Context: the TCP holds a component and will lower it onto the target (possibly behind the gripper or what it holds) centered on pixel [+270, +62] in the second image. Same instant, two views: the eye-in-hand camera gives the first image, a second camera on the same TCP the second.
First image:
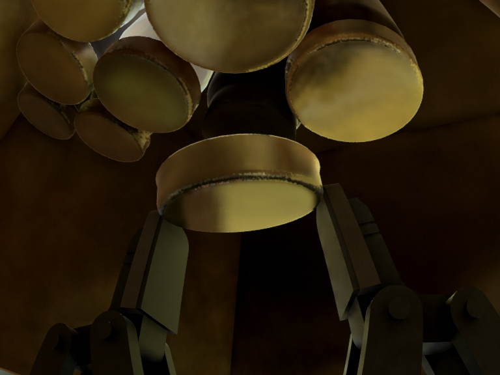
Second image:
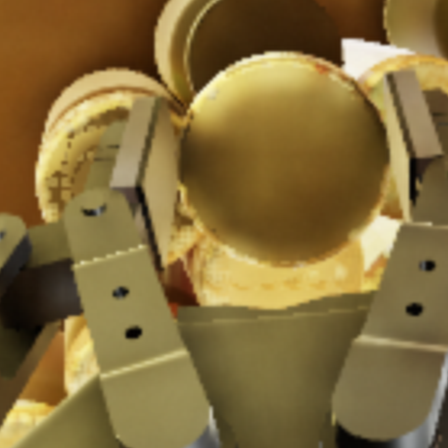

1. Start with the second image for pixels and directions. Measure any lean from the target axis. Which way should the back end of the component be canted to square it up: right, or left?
It should be canted right.
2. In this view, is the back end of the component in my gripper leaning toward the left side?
Yes
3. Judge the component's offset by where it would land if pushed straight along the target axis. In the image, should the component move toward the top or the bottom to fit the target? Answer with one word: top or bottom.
top
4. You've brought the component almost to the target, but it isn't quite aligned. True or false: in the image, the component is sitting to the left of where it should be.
True
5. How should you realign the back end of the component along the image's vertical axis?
Tilt it down
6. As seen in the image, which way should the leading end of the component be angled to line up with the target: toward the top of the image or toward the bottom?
top
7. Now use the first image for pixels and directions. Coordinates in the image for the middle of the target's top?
(247,139)
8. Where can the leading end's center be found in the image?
(238,181)
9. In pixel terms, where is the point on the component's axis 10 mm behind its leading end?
(241,211)
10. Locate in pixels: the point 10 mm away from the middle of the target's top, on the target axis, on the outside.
(243,157)
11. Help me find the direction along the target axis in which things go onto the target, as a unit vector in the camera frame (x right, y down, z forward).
[0.18, -0.88, 0.45]
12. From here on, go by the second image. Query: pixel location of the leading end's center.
(284,159)
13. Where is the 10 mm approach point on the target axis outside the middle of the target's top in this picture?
(278,66)
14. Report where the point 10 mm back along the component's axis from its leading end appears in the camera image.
(282,165)
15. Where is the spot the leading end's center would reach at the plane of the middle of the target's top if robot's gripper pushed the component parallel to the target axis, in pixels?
(255,134)
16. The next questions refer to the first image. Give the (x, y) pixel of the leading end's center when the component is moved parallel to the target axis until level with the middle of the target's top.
(255,109)
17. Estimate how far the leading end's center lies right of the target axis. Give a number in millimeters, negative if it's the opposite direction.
0.4
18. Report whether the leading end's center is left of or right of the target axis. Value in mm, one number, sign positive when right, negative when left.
0.4
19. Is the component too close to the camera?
Yes.
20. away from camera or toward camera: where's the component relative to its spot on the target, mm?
toward camera, 20.4 mm
